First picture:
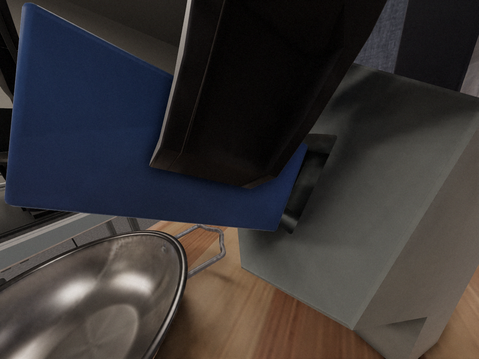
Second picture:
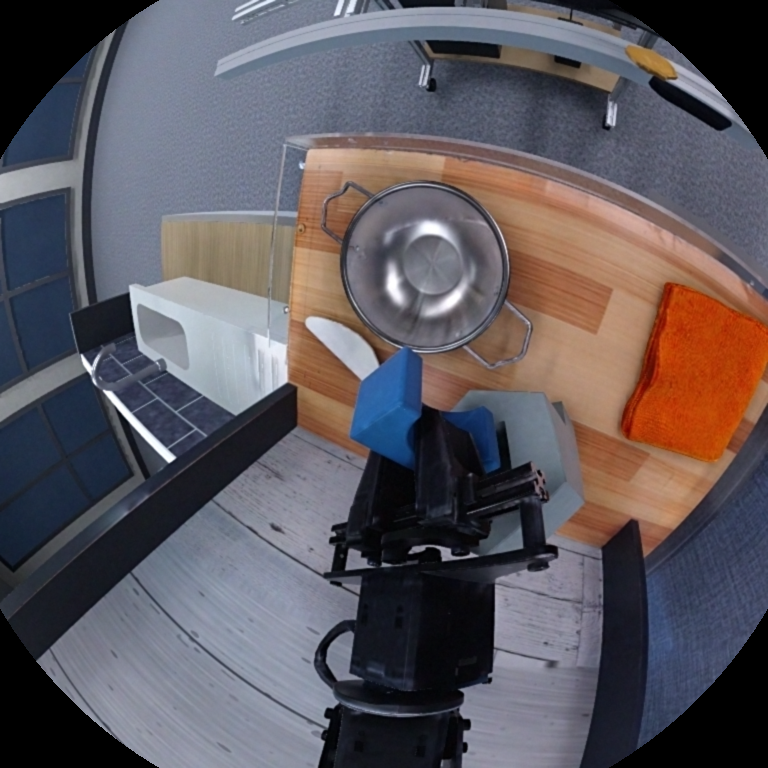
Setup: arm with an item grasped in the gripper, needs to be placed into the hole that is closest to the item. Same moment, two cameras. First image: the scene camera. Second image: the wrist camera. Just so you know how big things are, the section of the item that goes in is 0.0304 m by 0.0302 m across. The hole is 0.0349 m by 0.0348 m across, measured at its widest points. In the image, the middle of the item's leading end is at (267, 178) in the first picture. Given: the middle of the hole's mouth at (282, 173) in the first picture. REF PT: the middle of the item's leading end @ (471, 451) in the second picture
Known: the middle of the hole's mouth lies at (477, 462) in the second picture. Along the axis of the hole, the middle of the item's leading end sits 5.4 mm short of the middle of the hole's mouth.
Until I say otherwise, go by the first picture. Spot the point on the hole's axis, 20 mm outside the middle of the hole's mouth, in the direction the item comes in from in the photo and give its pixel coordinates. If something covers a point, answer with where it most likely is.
(240, 157)
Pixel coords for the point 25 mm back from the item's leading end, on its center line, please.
(209, 161)
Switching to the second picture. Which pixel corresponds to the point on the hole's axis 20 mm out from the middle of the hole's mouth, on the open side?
(455, 447)
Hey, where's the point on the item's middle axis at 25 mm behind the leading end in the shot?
(438, 429)
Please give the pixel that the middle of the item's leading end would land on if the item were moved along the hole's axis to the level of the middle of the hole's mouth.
(477, 455)
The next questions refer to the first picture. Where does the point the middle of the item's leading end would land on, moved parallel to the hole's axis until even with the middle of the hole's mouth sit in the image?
(278, 182)
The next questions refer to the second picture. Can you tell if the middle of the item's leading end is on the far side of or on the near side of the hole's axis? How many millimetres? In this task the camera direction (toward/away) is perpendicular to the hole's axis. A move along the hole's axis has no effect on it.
3 mm to the far side
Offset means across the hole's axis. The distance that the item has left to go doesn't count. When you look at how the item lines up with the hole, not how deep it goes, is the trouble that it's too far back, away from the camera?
Yes
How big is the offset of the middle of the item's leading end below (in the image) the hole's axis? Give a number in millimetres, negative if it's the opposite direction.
-3
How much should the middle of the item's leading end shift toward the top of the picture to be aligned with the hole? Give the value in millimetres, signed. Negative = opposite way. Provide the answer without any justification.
-3
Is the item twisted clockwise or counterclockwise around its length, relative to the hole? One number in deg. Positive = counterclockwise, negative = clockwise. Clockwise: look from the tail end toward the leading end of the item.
+2
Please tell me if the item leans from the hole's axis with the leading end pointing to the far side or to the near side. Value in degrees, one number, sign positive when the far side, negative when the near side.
-5
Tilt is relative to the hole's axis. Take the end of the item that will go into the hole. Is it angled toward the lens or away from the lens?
Toward the lens
